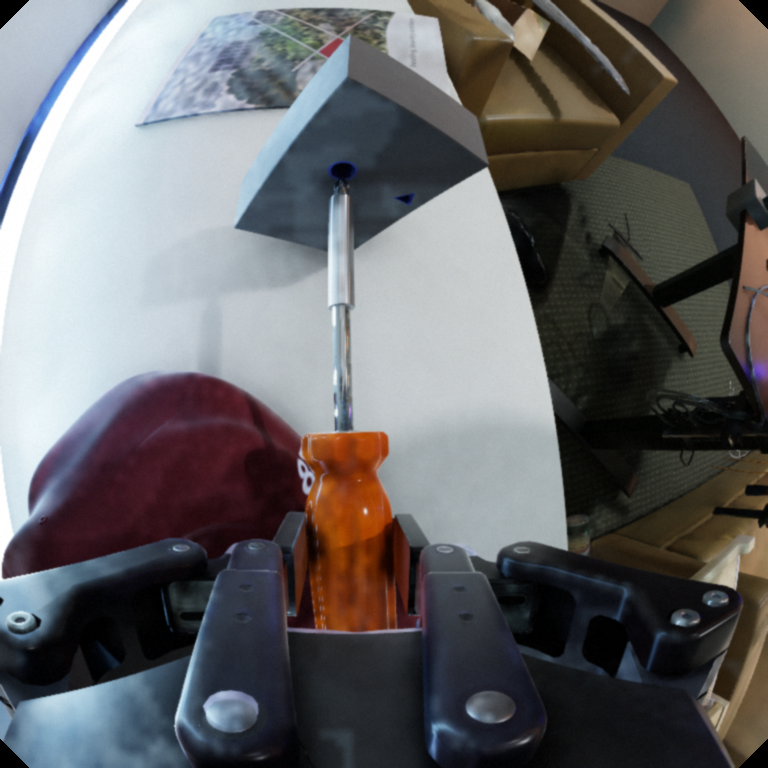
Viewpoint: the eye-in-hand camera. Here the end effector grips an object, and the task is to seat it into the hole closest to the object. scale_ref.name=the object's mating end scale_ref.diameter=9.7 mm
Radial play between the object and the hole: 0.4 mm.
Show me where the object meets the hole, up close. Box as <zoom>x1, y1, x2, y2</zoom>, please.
<zoom>290, 140, 390, 240</zoom>
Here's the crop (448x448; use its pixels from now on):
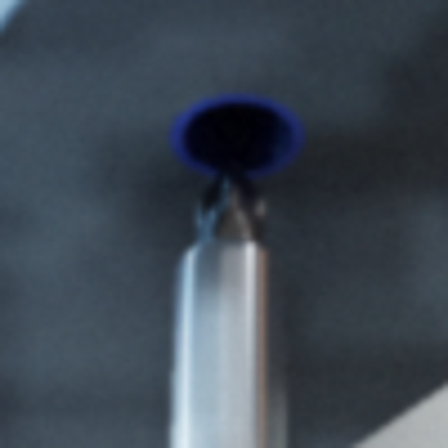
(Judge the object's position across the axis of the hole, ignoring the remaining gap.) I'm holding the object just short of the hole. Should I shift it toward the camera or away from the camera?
I should shift it toward the camera.
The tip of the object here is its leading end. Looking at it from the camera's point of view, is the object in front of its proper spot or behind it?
behind
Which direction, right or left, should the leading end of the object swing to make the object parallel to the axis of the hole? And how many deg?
1° right
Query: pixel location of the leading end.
(232, 165)
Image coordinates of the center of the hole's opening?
(237, 138)
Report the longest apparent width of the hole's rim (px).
111
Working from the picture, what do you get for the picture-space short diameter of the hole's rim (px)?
69
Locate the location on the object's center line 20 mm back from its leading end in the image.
(229, 334)
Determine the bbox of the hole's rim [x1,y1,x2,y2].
[181, 102, 292, 172]
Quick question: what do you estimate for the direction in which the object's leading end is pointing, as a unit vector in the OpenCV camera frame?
[-0.04, -0.99, 0.12]
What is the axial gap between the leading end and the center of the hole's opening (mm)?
1.5
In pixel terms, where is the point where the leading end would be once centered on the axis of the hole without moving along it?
(237, 149)
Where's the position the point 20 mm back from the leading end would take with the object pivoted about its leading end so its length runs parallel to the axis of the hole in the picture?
(226, 333)
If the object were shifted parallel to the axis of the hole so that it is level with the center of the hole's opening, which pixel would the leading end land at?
(232, 154)
